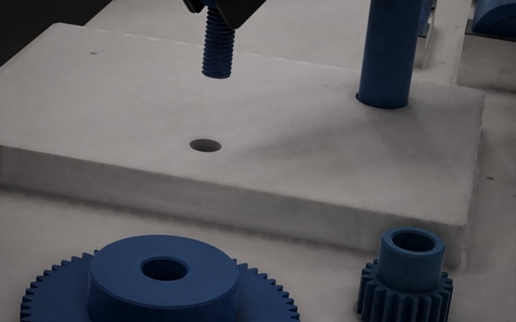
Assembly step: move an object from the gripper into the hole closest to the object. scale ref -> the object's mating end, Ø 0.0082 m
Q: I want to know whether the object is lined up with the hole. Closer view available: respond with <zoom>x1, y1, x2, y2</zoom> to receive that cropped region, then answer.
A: <zoom>90, 0, 310, 220</zoom>
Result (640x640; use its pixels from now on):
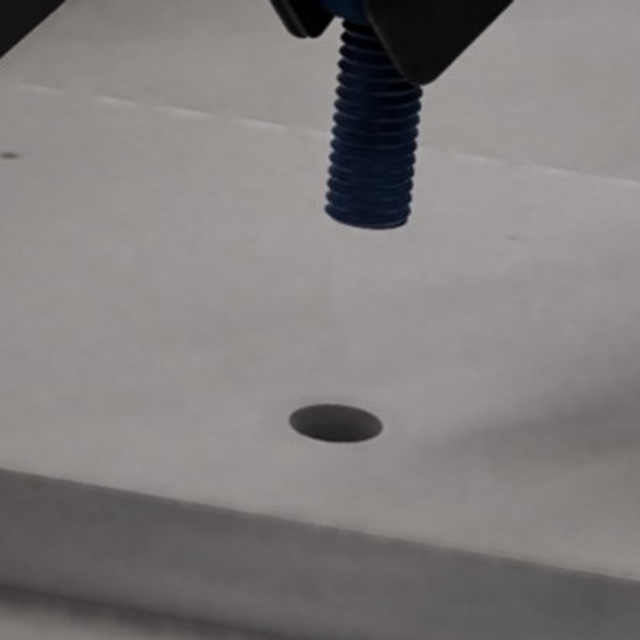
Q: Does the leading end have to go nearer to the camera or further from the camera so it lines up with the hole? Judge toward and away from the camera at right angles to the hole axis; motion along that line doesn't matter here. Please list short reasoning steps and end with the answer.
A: Leading end at [366, 216], hole at [336, 422]
Gap along the axis ≈ 23.1 mm
Pushed straight in, it lands at [347, 440]
Its miss has a component of 16.8 px nearer to the camera
Scale that way ≈ 4.16 px/mm
Offset = 16.8 / 4.16 = 4.0 mm
=> Further
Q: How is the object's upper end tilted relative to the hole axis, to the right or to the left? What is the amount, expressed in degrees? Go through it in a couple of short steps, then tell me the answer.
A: Leading end at [366, 216]
10 mm back along its center line: [376, 116]
If it were straight, that would be at [375, 116]
The difference has a component of 1.2 px to the right
At about 10.8 px/mm, that's 1.2 / 10.8 = 0.1 mm
Its upper end leans asin(0.1 / 10) = 1° that way, so its leading end points to the left
=> 1° right
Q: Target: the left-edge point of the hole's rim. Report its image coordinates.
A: [289, 418]
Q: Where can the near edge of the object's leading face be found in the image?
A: [365, 232]
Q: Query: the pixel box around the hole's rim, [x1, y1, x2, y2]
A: [290, 403, 381, 441]
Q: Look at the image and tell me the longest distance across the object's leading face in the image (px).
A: 86
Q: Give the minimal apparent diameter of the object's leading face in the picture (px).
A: 30
